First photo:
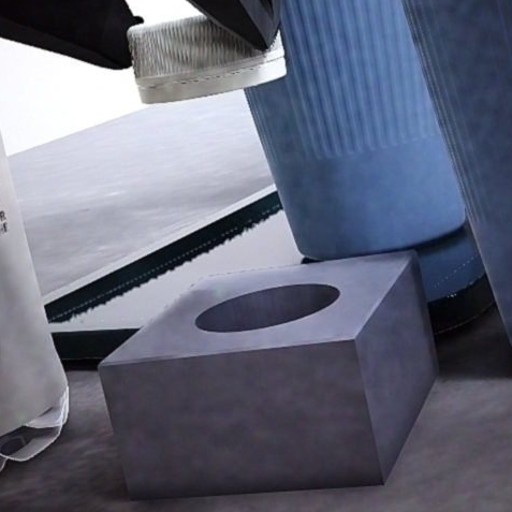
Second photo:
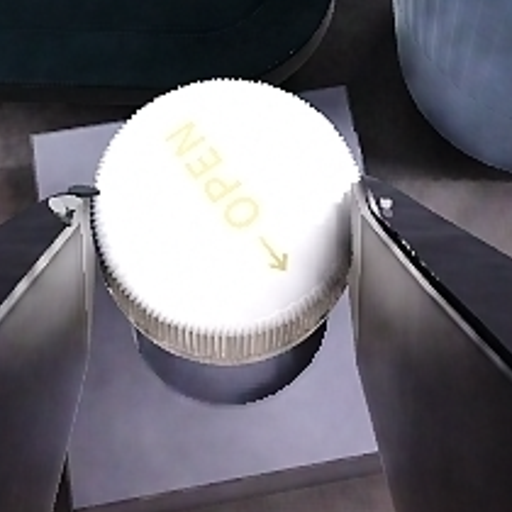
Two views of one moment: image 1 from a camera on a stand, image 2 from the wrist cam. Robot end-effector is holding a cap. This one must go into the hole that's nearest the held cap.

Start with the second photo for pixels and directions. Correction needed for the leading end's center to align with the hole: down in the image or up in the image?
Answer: Up
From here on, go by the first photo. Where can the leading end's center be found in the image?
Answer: [214, 88]
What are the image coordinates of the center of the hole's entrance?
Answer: [267, 307]
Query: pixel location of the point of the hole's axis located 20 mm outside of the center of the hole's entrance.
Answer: [247, 216]
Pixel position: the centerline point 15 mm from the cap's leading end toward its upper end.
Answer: [199, 14]
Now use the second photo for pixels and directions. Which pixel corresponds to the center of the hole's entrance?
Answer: [229, 304]
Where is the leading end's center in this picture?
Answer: [228, 241]
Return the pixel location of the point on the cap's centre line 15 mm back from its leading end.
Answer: [227, 200]
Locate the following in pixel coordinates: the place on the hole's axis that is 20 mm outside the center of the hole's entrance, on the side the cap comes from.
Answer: [225, 270]
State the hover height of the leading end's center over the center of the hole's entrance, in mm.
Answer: 48.0 mm
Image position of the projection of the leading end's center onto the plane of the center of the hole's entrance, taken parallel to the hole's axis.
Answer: [237, 330]
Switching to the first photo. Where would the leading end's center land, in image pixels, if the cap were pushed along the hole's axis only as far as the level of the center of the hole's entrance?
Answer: [263, 313]
